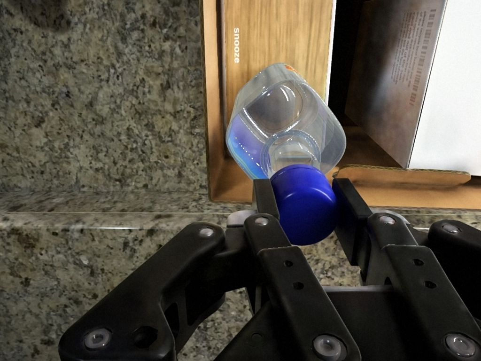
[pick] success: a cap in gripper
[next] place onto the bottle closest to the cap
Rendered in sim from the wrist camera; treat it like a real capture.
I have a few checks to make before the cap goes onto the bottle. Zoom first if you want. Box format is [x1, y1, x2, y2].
[240, 130, 350, 240]
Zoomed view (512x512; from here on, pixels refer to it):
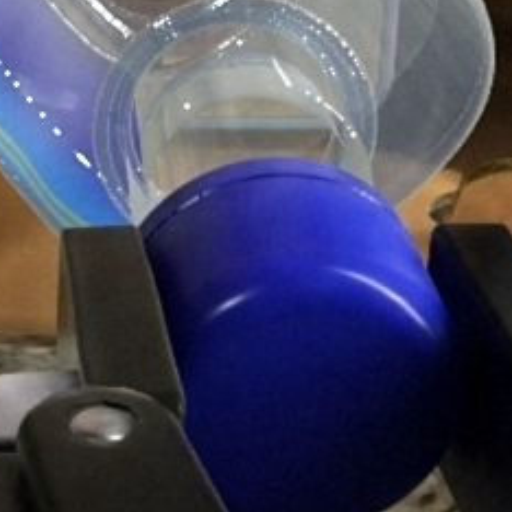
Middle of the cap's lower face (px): (265, 294)
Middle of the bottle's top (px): (251, 197)
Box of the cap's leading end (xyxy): [113, 155, 417, 422]
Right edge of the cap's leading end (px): (415, 253)
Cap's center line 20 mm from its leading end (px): (301, 404)
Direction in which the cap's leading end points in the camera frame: [-0.03, -0.46, 0.89]
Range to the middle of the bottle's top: 18.4 cm
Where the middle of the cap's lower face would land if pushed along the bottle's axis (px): (254, 251)
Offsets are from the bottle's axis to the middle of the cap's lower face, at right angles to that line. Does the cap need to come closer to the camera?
Yes.
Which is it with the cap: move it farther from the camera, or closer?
Move it closer to the camera, 5.9 mm.
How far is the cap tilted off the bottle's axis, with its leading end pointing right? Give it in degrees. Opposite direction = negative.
-2
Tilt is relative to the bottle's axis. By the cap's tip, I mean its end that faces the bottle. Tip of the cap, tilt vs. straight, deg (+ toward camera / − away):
6°
